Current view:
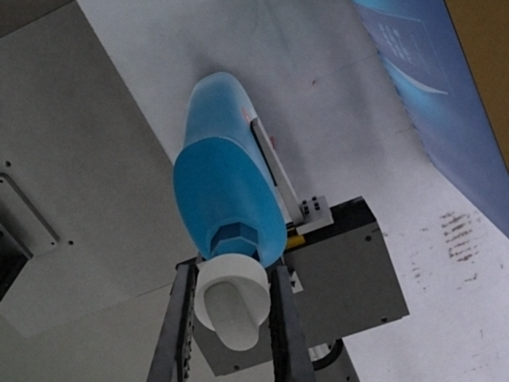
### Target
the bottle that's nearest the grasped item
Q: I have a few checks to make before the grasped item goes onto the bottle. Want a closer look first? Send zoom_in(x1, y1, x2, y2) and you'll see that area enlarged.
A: zoom_in(140, 200, 290, 350)
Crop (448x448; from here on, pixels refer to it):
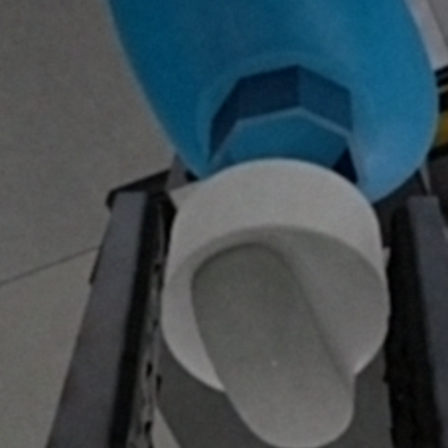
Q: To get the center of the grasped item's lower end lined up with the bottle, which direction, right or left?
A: Right
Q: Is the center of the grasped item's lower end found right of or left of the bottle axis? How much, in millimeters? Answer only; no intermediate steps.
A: Left, 2.1 mm
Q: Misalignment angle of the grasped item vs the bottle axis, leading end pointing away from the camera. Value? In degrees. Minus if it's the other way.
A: +0.3
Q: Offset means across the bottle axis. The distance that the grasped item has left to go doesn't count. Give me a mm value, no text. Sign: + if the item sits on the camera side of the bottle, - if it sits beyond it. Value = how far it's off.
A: 1.7
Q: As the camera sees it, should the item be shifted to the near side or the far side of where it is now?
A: the far side
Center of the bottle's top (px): [288, 173]
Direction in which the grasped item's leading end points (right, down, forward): [-0.04, -0.48, 0.88]
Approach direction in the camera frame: [-0.05, -0.48, 0.87]
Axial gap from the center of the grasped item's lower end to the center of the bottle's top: 19.3 mm
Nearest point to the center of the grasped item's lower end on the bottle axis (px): [289, 252]
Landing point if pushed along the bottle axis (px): [275, 164]
